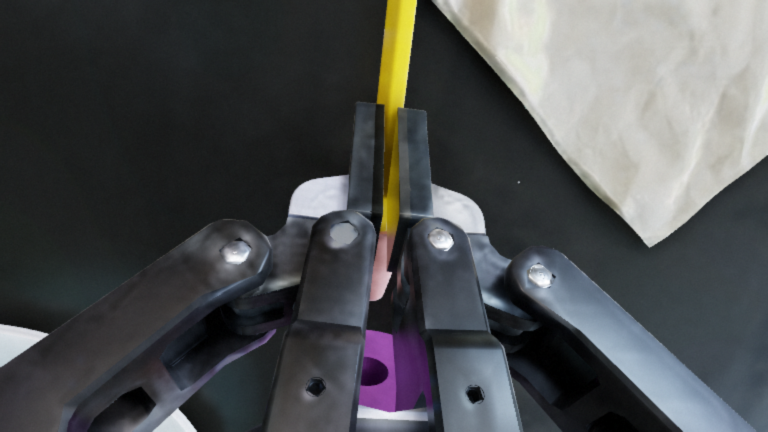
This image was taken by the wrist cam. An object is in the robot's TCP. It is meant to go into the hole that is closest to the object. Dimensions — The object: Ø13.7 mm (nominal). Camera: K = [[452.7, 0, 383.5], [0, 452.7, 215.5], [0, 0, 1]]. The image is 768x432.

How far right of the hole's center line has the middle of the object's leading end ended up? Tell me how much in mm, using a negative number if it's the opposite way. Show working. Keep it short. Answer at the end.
Leading end at [368, 297], hole at [365, 370]
Gap along the axis ≈ 25.1 mm
Pushed straight in, it lands at [359, 369]
Its miss has a component of 5.1 px left
Scale that way ≈ 3.2 px/mm
Offset = 5.1 / 3.2 = 1.6 mm
So: -1.6
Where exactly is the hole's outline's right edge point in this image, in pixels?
[388, 373]
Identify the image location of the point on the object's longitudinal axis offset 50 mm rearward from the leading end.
[387, 128]
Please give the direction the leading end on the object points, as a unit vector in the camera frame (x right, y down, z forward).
[-0.11, 0.95, 0.30]
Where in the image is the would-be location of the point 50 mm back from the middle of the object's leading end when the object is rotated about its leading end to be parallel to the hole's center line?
[387, 127]
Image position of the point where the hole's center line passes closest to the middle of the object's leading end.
[373, 298]
